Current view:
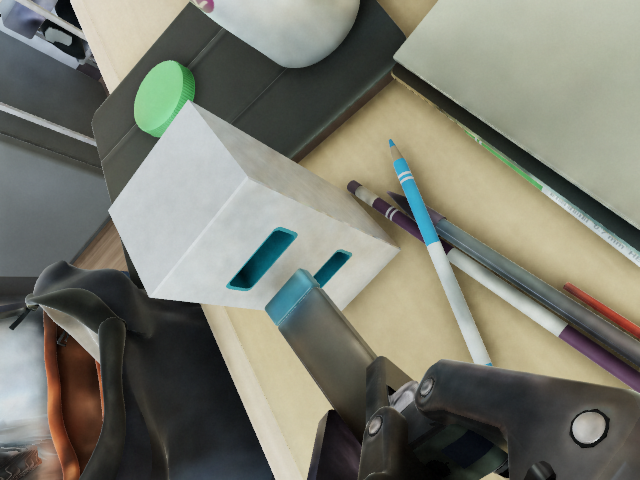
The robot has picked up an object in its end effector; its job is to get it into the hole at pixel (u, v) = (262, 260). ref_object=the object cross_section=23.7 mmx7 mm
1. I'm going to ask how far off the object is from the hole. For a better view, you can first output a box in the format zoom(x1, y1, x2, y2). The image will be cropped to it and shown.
zoom(150, 190, 410, 450)
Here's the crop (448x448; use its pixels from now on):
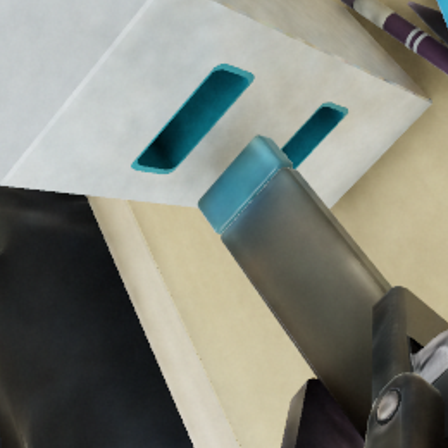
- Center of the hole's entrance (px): [193, 121]
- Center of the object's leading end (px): [232, 169]
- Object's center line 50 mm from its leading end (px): [361, 341]
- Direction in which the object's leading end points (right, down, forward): [-0.57, -0.65, 0.50]
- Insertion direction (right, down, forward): [-0.54, -0.66, 0.52]
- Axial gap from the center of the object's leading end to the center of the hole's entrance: 6.1 mm
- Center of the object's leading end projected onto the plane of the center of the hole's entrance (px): [219, 151]
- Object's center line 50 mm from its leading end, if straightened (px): [354, 345]
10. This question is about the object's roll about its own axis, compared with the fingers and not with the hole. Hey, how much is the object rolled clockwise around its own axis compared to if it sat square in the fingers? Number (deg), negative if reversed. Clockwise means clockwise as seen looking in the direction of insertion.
+2
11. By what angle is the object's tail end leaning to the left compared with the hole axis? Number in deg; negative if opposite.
-2
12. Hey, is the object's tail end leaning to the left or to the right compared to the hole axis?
Right
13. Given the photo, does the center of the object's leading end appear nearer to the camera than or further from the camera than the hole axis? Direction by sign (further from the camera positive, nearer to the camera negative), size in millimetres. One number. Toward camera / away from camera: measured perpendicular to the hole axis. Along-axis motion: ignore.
+17.1
